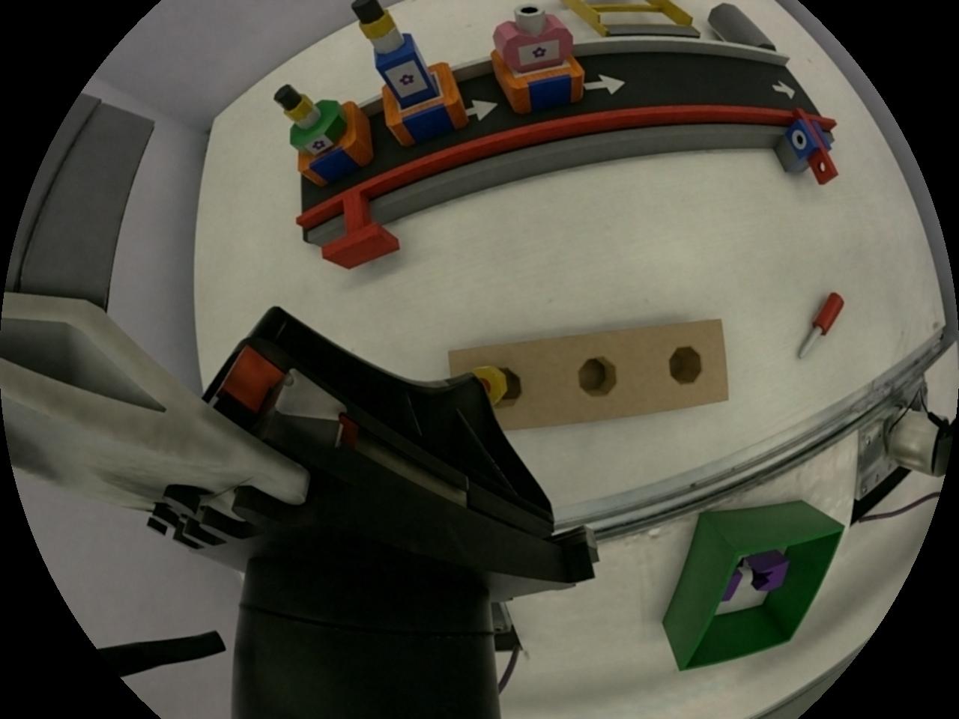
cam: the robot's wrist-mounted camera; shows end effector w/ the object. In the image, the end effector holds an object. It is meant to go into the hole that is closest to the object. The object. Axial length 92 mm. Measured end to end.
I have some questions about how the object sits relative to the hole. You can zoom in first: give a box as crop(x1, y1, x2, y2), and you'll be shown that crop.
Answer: crop(460, 320, 560, 420)
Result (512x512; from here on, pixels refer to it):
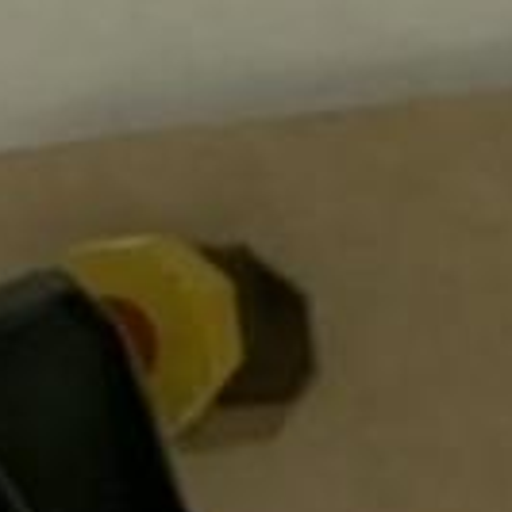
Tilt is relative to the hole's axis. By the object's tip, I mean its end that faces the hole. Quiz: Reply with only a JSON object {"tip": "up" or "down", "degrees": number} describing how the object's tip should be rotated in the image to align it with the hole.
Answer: {"tip": "down", "degrees": 4}
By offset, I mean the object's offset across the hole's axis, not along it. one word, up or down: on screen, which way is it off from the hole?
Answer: up
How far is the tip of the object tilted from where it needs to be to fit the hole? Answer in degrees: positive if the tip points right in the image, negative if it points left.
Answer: +10°
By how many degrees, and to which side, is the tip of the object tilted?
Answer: 10° to the right
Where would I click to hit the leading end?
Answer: (194, 310)
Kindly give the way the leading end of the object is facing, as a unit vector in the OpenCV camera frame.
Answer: [0.35, -0.07, 0.93]
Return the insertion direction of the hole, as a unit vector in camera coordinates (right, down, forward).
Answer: [0.20, 0.00, 0.98]
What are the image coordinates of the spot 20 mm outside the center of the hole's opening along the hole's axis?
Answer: (191, 363)
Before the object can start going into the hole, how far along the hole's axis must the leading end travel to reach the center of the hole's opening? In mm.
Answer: Hard to tell from nearly end-on: roughly 0 to 20 mm. A look from the side would settle it.
